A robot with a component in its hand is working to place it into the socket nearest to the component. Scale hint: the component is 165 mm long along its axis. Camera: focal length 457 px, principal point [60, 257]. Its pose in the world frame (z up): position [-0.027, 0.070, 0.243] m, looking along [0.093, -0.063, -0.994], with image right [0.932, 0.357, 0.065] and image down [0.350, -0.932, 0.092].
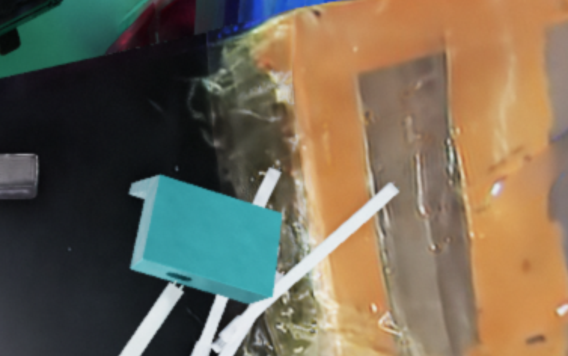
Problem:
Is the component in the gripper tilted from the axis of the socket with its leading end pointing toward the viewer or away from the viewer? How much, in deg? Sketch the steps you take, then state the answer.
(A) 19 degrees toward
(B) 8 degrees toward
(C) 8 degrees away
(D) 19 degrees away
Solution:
If it were straight, the component would be seen about 72° from end-on
It's seen about 80° from end-on
Its tail end leans 80 - 72 = 8° away from the viewer, so its leading end points toward the viewer
Final answer: B
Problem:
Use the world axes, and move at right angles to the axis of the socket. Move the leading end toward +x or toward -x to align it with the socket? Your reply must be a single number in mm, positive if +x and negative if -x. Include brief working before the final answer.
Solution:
Move to the right ≈ -0.6 mm, along [0.92, 0.20, 0.33]
Move away from the viewer ≈ 4.6 mm, along [0.38, -0.32, -0.87]
x: -0.6 × 0.92 + 4.6 × 0.38 = 1.2 mm
Final answer: 1.2
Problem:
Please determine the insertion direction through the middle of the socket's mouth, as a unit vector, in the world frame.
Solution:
[-0.07, 0.93, -0.37]
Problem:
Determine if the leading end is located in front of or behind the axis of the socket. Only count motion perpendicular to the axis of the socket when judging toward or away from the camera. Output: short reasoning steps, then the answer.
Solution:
Leading end at [179, 283], socket at [178, 276]
Gap along the axis ≈ 4.0 mm
Pushed straight in, it lands at [181, 273]
Its miss has a component of 3.6 px toward the viewer
Scale that way ≈ 0.78 px/mm
Offset = 3.6 / 0.78 = 4.6 mm
Final answer: In front
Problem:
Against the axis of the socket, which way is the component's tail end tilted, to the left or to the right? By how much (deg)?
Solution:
22 degrees left
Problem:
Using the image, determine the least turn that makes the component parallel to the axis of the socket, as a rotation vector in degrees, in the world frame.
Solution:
[-15, 6, 17]
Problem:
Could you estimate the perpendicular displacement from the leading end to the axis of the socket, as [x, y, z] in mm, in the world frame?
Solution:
[1.2, -1.6, -4.2]
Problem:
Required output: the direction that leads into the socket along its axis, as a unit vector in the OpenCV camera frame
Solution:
[0.24, -0.92, 0.30]
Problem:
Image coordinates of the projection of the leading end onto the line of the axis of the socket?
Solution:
[177, 286]
